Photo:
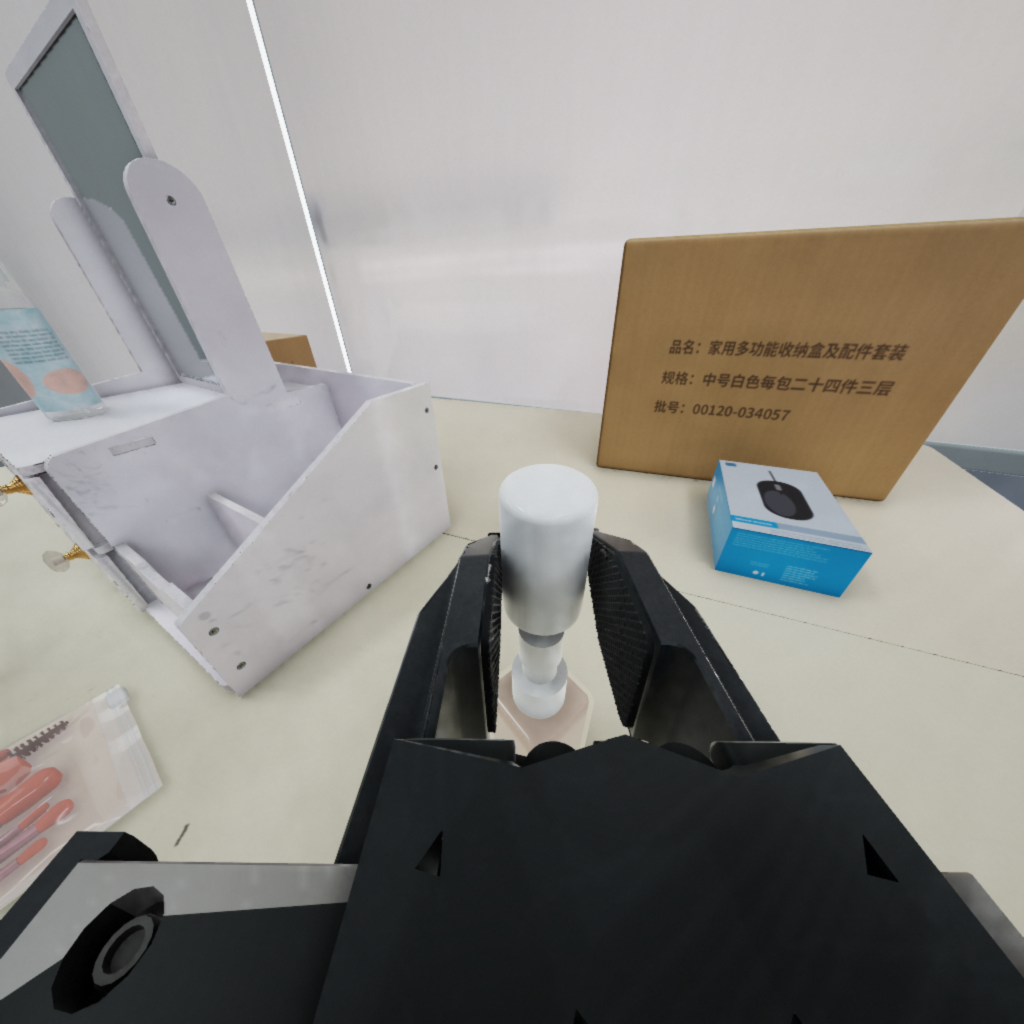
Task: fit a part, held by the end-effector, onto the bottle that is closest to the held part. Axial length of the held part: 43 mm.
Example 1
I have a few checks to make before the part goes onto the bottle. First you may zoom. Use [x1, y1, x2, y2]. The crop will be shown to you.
[400, 420, 680, 700]
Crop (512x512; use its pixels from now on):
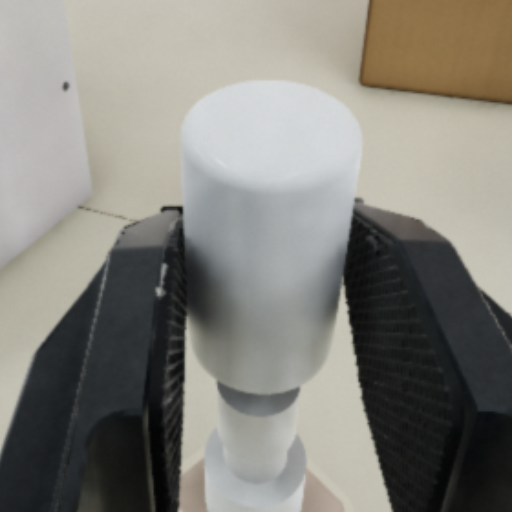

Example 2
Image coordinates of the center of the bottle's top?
(258, 376)

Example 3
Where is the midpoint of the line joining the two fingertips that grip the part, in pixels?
(258, 213)

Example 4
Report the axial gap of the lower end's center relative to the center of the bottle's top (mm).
8 mm

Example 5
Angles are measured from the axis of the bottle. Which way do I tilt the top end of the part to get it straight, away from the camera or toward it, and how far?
Away from the camera, 4 degrees

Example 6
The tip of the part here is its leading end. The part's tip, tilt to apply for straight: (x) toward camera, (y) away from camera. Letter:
x

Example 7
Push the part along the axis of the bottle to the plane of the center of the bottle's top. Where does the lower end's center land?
(258, 361)

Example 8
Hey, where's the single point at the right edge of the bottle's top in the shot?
(301, 379)

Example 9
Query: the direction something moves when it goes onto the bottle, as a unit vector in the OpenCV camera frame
[0.02, 0.83, 0.56]

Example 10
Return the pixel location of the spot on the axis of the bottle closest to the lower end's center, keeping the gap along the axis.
(259, 345)

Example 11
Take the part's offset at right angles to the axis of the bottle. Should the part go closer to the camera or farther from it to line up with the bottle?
Closer

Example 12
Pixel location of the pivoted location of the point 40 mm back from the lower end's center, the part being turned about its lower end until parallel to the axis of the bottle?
(268, 124)

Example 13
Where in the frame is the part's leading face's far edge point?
(262, 277)

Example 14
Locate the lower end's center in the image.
(259, 331)
